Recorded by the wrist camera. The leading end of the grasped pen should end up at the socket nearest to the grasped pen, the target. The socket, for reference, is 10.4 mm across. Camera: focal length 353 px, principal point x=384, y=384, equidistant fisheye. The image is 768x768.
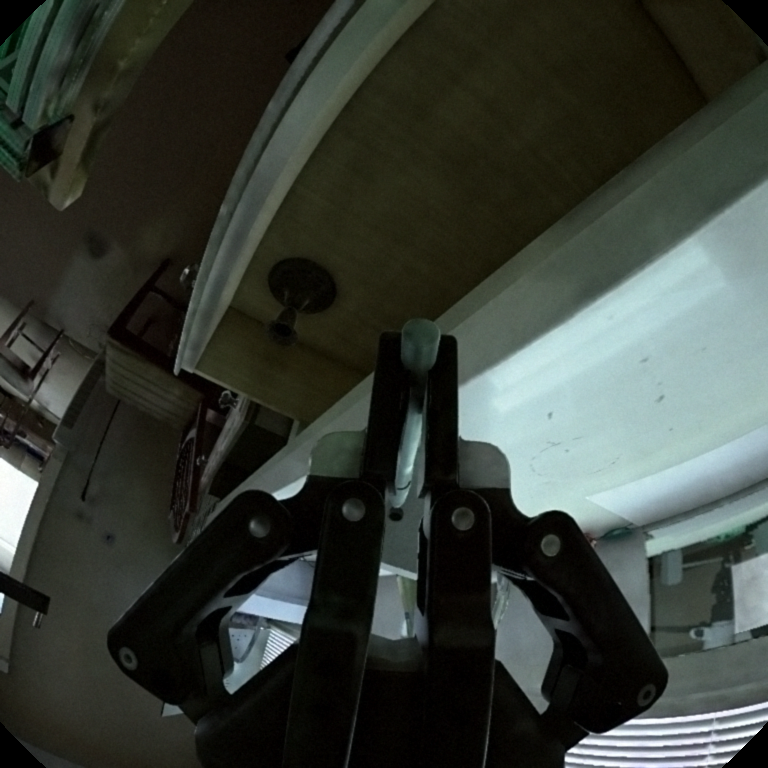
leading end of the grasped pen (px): x=396, y=502
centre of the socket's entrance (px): x=395, y=513
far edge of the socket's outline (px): x=397, y=506
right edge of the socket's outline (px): x=403, y=515
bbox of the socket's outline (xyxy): [387, 506, 403, 521]
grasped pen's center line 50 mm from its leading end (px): x=400, y=480
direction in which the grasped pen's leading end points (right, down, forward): [0.00, 0.53, 0.85]
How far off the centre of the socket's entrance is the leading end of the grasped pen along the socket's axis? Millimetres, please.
Hard to tell at this size: about 0 to 25 mm. A closer look would help.
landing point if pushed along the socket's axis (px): x=395, y=509
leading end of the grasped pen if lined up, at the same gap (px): x=397, y=507
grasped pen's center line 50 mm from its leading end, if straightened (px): x=401, y=473
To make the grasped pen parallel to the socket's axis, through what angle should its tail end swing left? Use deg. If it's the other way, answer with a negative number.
-0.1
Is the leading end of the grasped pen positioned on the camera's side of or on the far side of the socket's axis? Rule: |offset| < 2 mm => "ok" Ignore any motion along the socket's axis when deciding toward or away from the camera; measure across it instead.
far side
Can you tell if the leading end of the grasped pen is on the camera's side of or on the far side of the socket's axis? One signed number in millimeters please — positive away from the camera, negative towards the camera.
2.8
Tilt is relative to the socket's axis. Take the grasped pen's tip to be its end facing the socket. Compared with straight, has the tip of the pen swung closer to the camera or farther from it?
farther
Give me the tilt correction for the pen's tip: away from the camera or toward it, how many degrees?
Toward the camera, 4.2°
